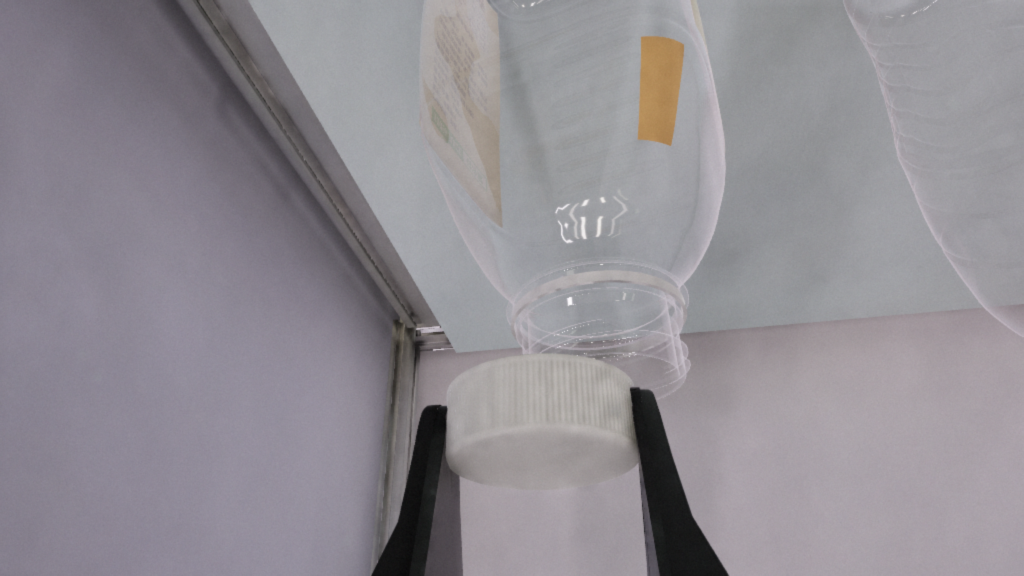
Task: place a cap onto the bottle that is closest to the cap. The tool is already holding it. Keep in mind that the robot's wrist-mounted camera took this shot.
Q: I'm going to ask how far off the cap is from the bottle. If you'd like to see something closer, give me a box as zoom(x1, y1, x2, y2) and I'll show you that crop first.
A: zoom(340, 106, 810, 576)
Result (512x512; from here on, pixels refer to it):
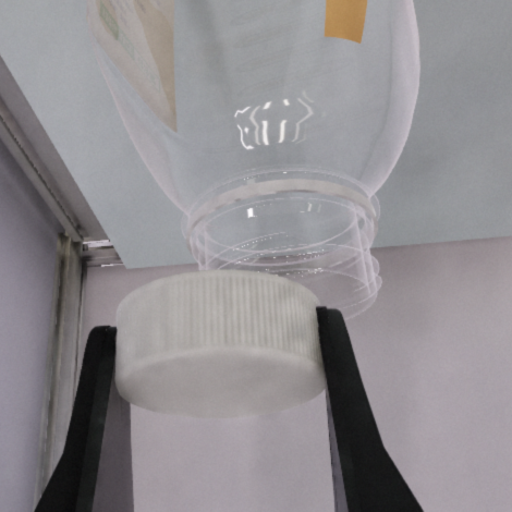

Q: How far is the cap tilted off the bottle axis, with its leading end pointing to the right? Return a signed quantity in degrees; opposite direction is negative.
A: 0
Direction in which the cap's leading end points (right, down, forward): [-0.01, -0.83, 0.56]
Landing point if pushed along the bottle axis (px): (217, 306)
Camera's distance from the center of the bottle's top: 14.0 cm
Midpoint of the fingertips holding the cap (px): (222, 351)
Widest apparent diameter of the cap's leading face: 204 px
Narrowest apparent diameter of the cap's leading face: 84 px
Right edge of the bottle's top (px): (377, 298)

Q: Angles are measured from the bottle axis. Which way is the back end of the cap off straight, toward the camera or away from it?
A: Toward the camera, by 4°.
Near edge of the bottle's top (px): (289, 267)
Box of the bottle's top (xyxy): [201, 267, 378, 332]
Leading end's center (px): (218, 316)
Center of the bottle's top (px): (287, 303)
